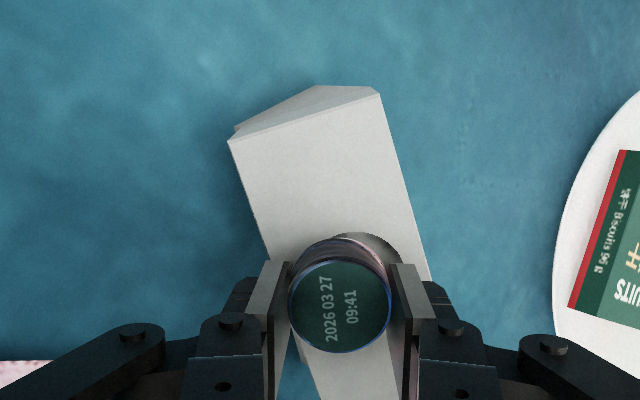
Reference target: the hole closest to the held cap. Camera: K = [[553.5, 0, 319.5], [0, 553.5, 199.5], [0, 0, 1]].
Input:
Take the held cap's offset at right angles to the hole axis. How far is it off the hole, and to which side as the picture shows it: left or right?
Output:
4.9 mm to the left
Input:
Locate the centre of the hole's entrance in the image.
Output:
(354, 280)
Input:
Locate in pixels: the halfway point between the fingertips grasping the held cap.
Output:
(339, 304)
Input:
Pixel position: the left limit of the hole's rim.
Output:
(303, 285)
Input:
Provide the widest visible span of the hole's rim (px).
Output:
103 px
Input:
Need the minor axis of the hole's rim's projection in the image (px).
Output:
94 px
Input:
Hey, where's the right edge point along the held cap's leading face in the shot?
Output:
(387, 278)
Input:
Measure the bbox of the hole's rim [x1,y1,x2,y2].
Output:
[303, 231, 406, 326]
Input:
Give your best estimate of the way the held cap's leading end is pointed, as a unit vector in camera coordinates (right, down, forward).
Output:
[0.00, -0.27, 0.96]
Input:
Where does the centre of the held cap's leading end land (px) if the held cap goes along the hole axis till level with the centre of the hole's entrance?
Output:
(338, 282)
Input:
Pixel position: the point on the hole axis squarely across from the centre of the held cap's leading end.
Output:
(355, 282)
